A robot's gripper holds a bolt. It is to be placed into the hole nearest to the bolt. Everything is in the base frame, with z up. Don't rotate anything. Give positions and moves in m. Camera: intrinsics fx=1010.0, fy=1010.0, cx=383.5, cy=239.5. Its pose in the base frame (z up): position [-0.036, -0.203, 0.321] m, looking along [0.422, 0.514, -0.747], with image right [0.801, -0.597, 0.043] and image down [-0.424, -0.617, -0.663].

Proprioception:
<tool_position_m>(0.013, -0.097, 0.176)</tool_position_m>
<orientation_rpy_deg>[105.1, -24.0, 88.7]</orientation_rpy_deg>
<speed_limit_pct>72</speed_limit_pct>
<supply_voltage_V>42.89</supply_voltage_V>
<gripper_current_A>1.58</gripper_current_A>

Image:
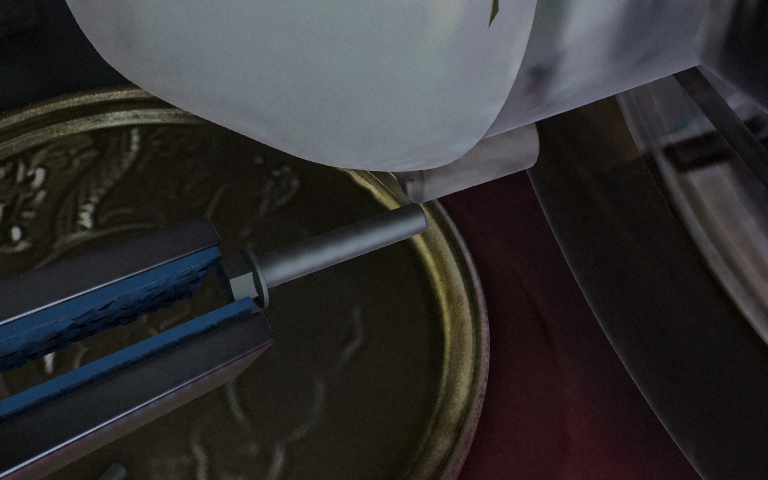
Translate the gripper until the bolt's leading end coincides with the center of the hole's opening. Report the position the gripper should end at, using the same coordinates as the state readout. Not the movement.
(0.017, -0.087, 0.179)
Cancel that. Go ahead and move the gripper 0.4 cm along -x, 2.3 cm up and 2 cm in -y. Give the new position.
(0.009, -0.117, 0.199)
